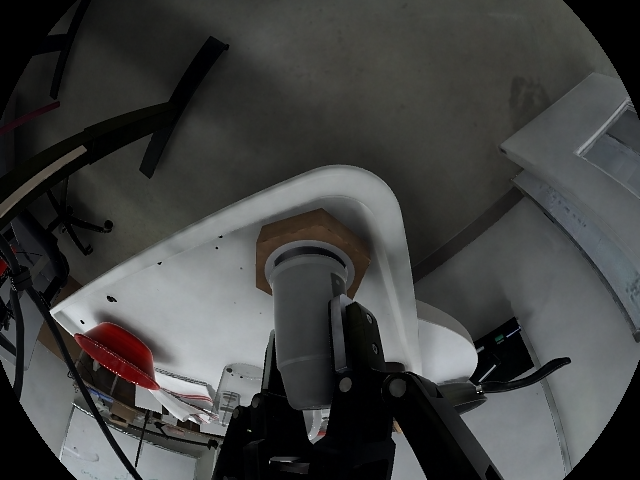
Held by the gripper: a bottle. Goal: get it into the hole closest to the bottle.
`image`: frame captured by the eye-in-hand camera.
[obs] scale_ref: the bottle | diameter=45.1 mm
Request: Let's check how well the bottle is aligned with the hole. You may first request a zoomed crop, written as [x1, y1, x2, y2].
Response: [160, 190, 410, 440]
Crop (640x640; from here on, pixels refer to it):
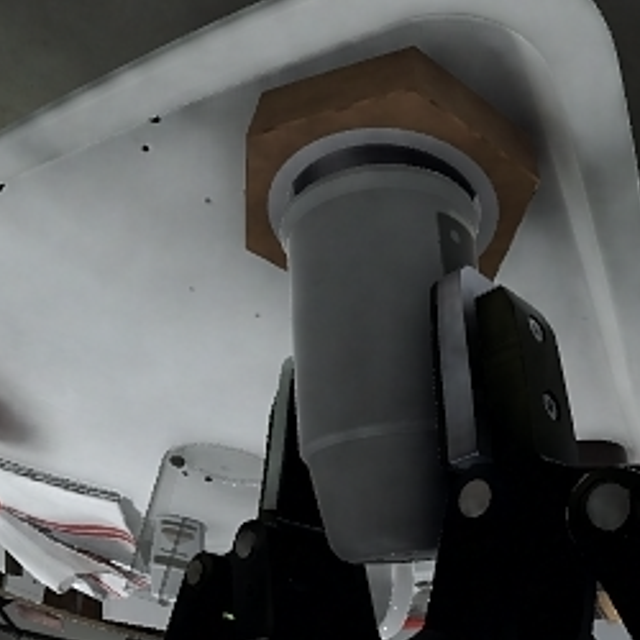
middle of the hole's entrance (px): [382, 220]
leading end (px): [379, 228]
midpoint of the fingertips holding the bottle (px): [400, 332]
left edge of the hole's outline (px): [285, 213]
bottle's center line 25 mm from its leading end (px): [388, 325]
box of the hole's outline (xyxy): [285, 144, 480, 280]
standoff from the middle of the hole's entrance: 3.7 mm
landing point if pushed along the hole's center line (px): [379, 217]
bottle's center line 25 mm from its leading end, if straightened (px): [374, 318]

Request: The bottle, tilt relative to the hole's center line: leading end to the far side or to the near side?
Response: near side

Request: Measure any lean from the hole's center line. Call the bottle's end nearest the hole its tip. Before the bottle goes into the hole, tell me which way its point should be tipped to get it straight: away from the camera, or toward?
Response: Away

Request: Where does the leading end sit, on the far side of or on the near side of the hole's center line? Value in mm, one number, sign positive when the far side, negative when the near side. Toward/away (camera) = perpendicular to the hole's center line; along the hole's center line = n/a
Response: -0.9

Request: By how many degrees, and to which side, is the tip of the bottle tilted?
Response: 7° to the left

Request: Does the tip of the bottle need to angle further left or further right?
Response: Further right
